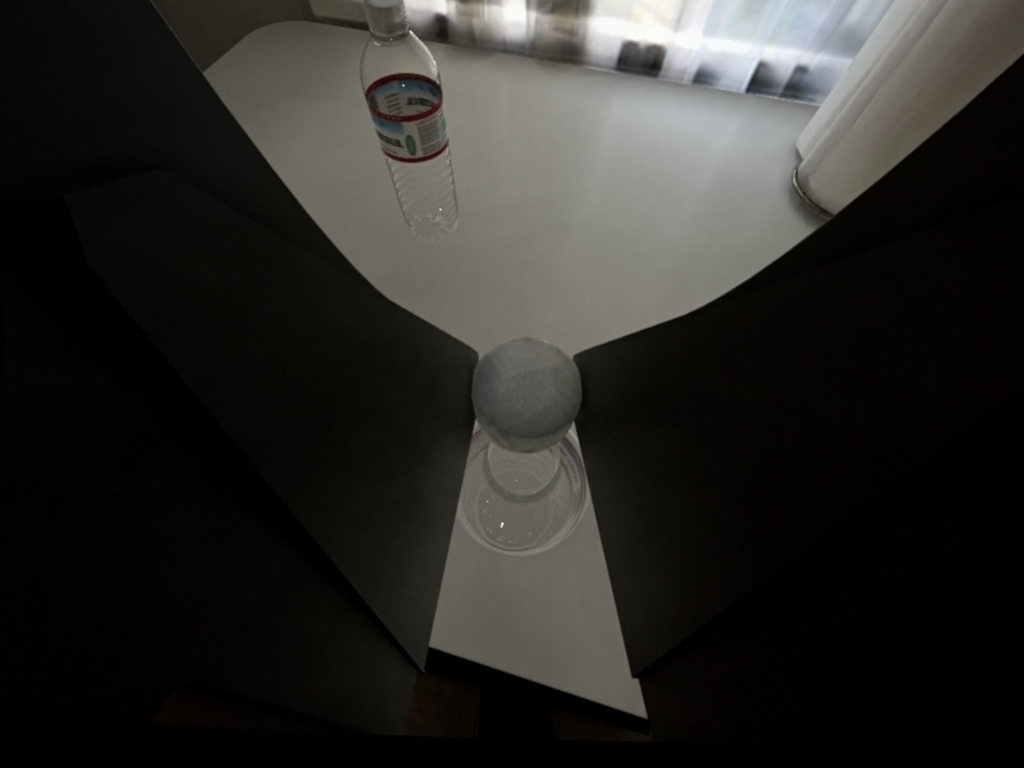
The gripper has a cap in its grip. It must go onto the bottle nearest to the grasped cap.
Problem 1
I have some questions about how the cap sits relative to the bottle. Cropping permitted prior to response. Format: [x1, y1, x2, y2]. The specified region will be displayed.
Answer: [430, 340, 680, 590]
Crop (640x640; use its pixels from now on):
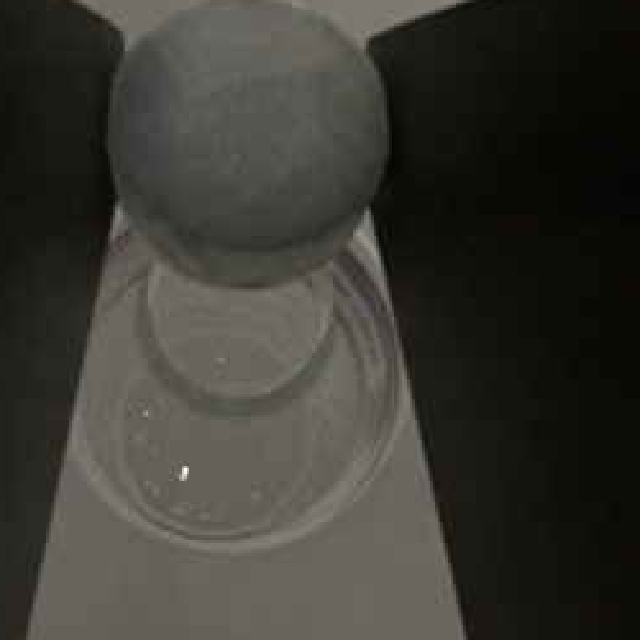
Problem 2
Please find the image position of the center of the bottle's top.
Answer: (236, 311)
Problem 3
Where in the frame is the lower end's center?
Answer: (242, 165)
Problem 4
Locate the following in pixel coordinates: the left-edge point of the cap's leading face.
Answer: (113, 164)
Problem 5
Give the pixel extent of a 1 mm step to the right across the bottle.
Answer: 6.9
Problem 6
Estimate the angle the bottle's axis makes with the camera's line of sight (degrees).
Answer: 12 degrees
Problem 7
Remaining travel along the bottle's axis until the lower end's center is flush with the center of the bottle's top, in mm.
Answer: Unclear from nearly end-on: roughly 35 to 49 mm. A look from the side would help.
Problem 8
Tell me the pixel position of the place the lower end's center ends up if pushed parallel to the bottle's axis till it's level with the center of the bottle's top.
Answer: (229, 258)
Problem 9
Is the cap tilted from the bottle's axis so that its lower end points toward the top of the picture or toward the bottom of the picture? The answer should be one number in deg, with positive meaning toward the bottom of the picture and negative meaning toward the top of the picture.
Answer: -1
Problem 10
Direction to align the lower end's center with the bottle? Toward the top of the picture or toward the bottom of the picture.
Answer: Down
